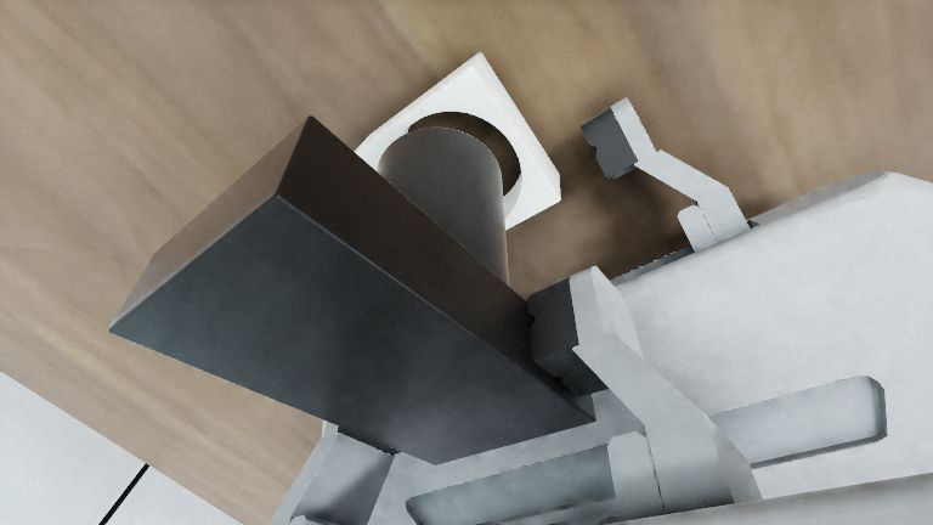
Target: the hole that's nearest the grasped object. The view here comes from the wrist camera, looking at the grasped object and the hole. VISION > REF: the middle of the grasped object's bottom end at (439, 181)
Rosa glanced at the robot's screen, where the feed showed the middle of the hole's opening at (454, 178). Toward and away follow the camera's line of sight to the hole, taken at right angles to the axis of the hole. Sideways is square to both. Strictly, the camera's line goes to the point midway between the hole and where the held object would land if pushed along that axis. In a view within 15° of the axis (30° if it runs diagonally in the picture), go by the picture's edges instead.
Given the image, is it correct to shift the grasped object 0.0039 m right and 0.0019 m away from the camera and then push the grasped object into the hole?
No. Swing the grasped object's rear end 12.2° left and 10.0° towards the camera, pivoting on its leading end. Then make that move, and push it straight in.
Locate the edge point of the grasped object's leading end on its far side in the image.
(420, 222)
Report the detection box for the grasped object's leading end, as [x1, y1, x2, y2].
[377, 126, 501, 226]
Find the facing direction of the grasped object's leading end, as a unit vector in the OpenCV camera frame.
[0.01, -0.75, 0.66]
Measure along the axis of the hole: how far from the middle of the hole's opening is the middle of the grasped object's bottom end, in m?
0.0093 m
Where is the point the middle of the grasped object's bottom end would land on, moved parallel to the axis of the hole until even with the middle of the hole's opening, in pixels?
(445, 168)
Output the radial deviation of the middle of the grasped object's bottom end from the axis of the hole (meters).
0.0043
